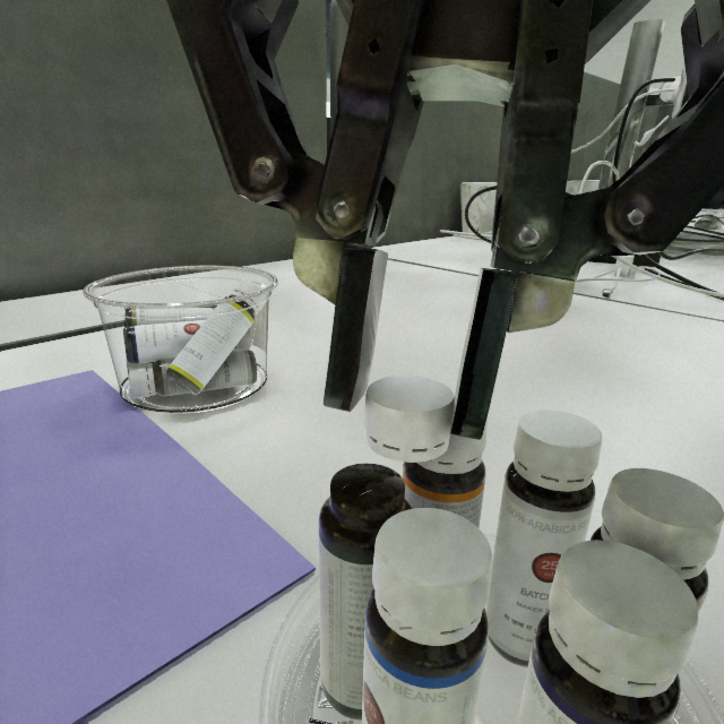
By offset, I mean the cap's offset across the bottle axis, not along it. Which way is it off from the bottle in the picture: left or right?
Right

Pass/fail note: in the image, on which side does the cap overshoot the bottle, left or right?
Right

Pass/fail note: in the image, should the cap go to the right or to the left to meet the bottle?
To the left

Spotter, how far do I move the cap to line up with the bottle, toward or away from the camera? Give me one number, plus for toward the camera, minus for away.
+8.2 mm
